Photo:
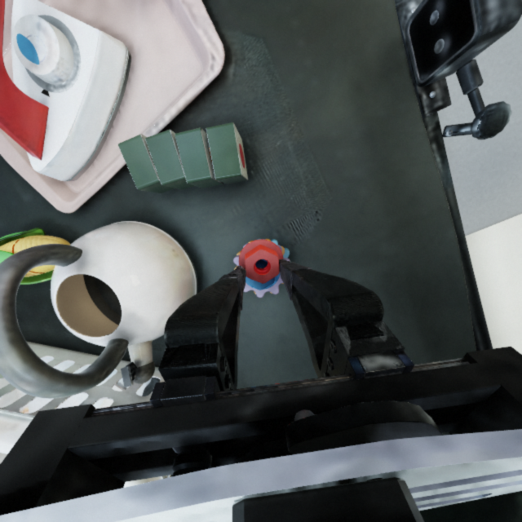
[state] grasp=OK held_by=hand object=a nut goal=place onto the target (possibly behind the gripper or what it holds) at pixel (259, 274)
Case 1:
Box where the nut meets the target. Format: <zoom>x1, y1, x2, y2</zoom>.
<zoom>190, 180, 310, 300</zoom>
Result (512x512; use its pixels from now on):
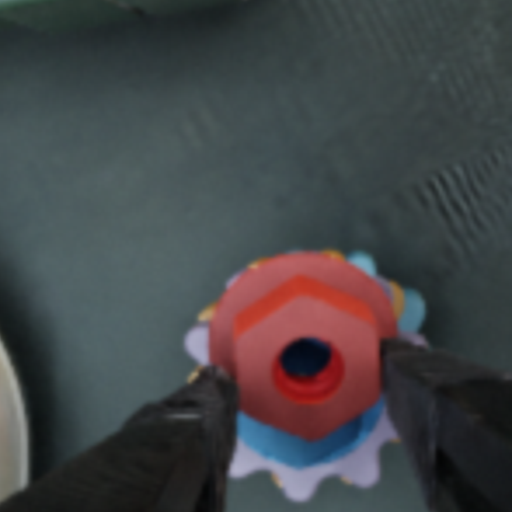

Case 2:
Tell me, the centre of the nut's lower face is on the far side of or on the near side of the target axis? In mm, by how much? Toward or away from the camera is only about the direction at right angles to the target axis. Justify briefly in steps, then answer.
Leading end at (303, 342), target at (296, 404)
Gap along the axis ≈ 5.7 mm
Pushed straight on, it lands at (305, 335)
Its miss has a component of 68.6 px to the near side
Scale that way ≈ 5.03 px/mm
Offset = 68.6 / 5.03 = 13.6 mm
Final answer: Near side, 13.6 mm

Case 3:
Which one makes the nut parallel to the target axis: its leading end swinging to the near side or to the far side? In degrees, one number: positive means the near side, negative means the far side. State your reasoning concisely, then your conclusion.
Leading end at (303, 342)
10 mm back along its center line: (307, 364)
If it were straight, that would be at (298, 356)
The difference has a component of 5.4 px to the far side
At about 5.62 px/mm, that's 5.4 / 5.62 = 1.0 mm
Its rear end leans asin(1.0 / 10) = 6° that way, so its leading end points to the near side
Final answer: -6

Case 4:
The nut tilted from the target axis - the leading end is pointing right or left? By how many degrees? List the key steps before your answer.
Leading end at (303, 342)
10 mm back along its center line: (307, 364)
If it were straight, that would be at (298, 356)
The difference has a component of 10.7 px right
At about 5.84 px/mm, that's 10.7 / 5.84 = 1.8 mm
Its rear end leans asin(1.8 / 10) = 10° that way, so its leading end points left
Final answer: Left, 10 deg

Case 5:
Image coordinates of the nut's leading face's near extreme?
(331, 254)

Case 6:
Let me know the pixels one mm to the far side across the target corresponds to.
4.9

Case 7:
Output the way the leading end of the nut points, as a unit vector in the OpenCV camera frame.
[-0.07, -0.38, 0.92]

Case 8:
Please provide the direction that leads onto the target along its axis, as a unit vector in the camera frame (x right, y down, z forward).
[0.08, -0.24, 0.97]
